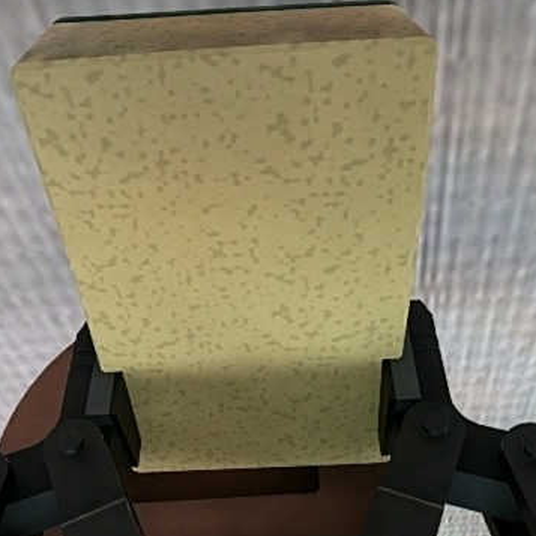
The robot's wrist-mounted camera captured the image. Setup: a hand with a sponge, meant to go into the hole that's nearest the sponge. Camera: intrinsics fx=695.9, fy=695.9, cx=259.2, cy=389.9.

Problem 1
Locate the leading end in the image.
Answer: (260, 426)
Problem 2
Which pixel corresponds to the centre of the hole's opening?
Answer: (195, 447)
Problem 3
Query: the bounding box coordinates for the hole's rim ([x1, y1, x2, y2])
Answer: [69, 391, 320, 507]
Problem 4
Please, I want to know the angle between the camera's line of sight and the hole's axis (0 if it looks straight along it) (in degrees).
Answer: 33 deg
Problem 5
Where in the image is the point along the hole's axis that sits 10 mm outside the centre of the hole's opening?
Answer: (186, 428)
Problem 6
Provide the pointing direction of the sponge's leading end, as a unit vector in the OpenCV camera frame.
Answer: [0.07, 0.72, 0.69]
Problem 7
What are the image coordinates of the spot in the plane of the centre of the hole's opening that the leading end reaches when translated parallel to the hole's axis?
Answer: (263, 435)
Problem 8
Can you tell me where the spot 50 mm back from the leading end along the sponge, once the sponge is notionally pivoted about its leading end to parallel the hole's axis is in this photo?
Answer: (225, 301)
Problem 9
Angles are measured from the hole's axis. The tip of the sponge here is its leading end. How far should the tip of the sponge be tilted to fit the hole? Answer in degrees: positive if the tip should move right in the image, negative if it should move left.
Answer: +8°
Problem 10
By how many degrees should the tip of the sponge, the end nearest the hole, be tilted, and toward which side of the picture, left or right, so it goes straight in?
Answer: 8° to the right
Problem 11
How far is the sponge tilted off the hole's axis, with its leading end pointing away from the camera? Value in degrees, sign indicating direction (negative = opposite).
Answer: -10
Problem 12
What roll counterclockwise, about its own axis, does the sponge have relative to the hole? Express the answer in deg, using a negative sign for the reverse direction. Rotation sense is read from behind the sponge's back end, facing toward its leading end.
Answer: 1
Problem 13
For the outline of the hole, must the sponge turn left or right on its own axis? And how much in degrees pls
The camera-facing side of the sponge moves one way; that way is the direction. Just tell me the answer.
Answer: left, 1 deg
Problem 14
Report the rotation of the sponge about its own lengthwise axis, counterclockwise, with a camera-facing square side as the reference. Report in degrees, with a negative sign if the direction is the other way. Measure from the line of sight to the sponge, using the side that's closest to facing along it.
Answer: -4
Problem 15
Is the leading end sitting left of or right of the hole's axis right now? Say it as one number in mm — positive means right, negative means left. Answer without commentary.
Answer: 18.3
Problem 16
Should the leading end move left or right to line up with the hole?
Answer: left
